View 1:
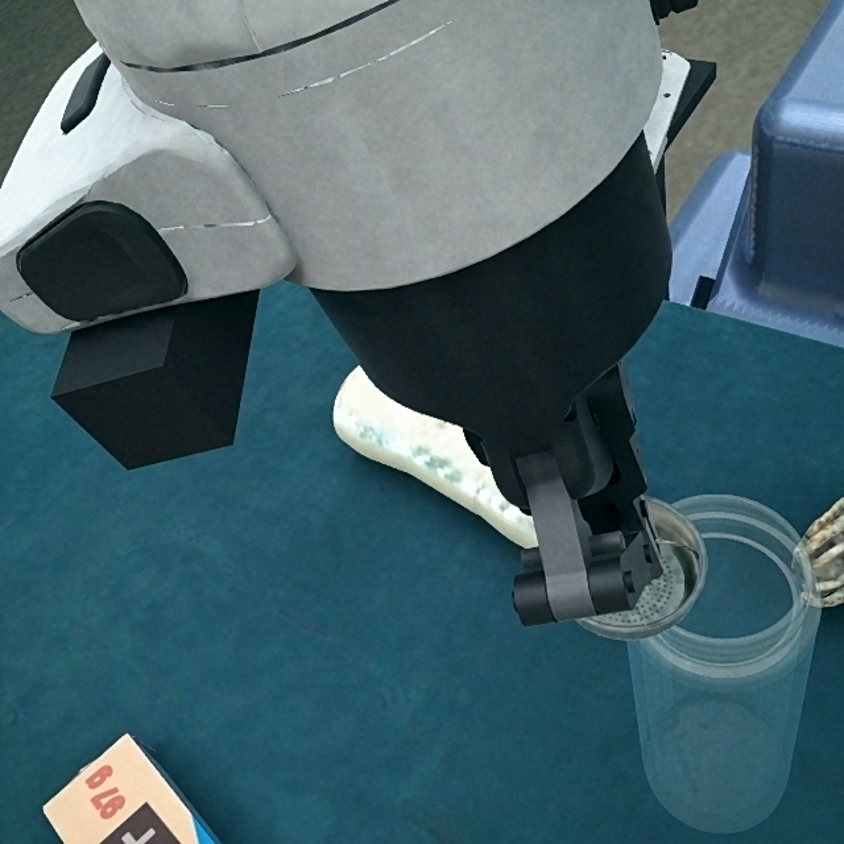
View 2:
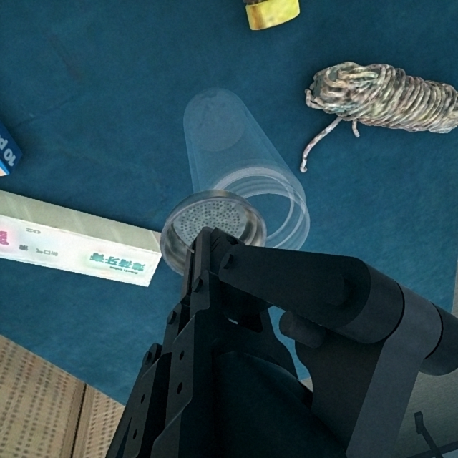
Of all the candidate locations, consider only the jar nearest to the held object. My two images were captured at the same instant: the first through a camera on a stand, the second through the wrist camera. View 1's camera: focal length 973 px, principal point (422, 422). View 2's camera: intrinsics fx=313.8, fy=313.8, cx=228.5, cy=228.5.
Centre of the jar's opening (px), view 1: (718, 564)
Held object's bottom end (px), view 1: (626, 581)
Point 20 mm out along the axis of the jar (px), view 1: (719, 533)
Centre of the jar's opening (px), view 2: (260, 235)
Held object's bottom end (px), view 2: (210, 224)
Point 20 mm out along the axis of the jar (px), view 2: (270, 259)
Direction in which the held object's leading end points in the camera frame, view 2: [-0.18, -0.61, 0.77]
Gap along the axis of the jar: 3.2 mm
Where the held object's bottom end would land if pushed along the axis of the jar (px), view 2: (209, 220)
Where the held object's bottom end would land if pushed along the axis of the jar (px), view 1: (627, 586)

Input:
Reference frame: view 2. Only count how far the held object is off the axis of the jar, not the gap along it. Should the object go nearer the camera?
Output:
No

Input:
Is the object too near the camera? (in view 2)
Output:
Yes

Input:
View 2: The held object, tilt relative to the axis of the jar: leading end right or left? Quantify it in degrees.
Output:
1° left

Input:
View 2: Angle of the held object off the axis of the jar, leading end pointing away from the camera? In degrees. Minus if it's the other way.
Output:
-1

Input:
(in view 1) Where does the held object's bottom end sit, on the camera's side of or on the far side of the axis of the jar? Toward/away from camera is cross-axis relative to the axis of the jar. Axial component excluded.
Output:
Camera's side

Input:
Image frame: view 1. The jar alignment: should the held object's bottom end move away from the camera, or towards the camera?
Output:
Away
